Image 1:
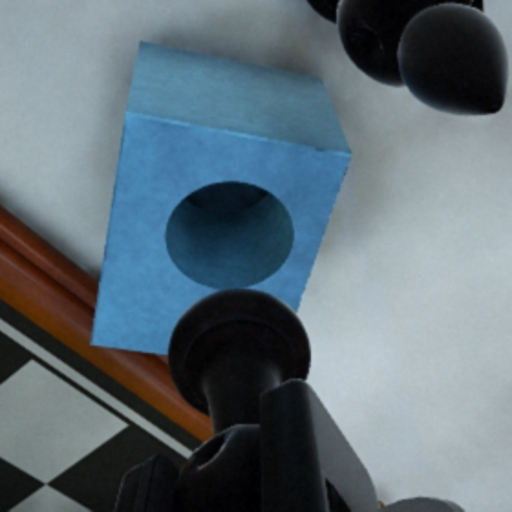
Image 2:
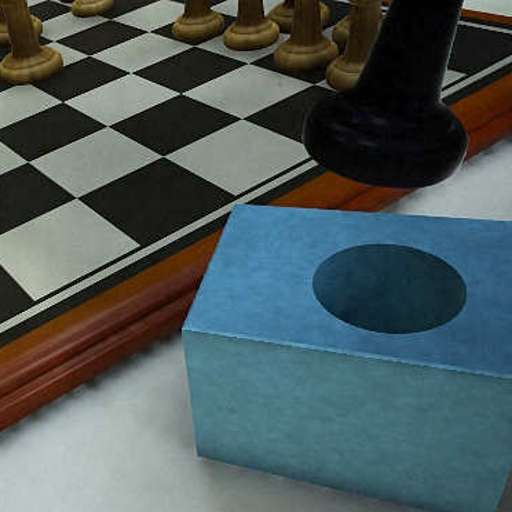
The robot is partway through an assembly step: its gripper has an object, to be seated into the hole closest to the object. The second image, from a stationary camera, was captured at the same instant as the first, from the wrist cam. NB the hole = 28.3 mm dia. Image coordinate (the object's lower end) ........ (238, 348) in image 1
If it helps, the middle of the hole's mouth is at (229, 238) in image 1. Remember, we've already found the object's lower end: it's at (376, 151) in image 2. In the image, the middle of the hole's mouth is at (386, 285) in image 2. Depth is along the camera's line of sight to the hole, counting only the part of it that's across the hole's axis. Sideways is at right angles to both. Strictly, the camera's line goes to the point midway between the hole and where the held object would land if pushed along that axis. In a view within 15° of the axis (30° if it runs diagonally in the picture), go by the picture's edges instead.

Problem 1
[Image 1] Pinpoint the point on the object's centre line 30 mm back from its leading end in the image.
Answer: (246, 451)
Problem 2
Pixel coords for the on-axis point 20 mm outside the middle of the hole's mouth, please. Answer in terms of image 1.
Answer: (233, 293)
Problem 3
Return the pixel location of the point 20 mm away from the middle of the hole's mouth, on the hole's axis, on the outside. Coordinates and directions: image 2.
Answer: (396, 201)
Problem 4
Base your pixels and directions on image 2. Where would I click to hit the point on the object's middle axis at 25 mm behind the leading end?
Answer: (426, 3)
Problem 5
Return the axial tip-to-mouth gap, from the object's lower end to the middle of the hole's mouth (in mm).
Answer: 31.0 mm
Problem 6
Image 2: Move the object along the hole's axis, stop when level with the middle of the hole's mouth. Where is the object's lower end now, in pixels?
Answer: (363, 287)
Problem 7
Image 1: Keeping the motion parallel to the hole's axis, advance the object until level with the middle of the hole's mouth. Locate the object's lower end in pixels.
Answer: (231, 254)
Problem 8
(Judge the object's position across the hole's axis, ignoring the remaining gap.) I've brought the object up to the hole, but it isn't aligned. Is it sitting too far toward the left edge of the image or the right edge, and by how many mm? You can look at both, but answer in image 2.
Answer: The left edge, 4.2 mm
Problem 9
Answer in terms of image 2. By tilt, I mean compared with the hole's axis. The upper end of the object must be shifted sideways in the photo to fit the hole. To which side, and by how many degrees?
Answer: Left, 11°
